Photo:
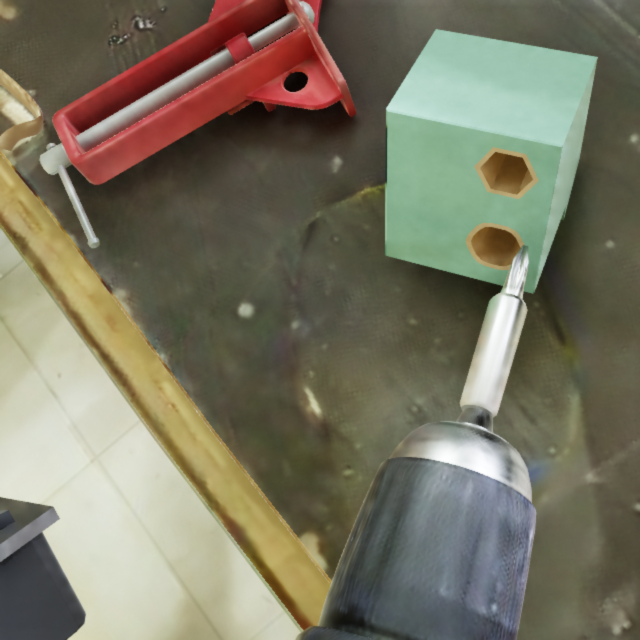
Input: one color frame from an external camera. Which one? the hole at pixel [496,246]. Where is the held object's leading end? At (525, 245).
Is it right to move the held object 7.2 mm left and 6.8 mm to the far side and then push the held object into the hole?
No. Swing the held object's rear end 5° left and 13° to the near side, pivoting on its leading end. Then make that move, and slide it straight in.
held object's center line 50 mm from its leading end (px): (478, 413)
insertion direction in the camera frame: [0.39, -0.70, 0.59]
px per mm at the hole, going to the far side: 2.6
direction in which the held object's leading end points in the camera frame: [0.33, -0.85, 0.42]
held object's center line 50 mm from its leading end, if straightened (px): (470, 386)
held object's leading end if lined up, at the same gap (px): (493, 253)
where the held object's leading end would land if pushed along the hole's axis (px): (528, 239)
